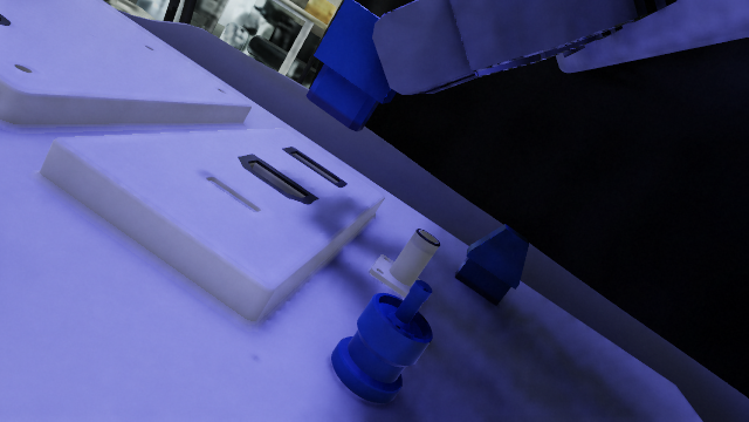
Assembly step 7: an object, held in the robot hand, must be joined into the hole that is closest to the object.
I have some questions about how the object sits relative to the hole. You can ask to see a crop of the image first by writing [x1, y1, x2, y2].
[170, 0, 440, 270]
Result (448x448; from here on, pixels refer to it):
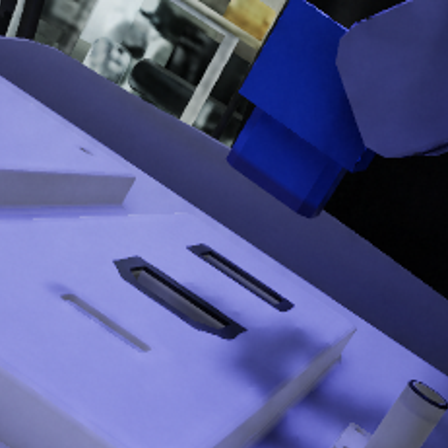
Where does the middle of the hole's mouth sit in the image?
[176, 297]
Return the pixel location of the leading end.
[270, 189]
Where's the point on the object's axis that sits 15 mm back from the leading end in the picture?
[319, 107]
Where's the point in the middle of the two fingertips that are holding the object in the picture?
[370, 111]
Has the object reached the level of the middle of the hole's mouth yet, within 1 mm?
No
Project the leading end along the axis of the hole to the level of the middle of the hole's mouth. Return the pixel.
[198, 312]
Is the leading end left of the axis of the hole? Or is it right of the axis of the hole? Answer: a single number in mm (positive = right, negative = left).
4.3
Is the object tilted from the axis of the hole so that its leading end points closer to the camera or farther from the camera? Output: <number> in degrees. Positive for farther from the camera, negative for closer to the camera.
4
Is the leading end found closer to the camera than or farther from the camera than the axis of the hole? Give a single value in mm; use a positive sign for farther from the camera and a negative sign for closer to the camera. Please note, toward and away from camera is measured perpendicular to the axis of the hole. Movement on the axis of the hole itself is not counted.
-1.5
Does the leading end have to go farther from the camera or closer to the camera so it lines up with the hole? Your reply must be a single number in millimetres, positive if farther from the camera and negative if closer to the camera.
1.5
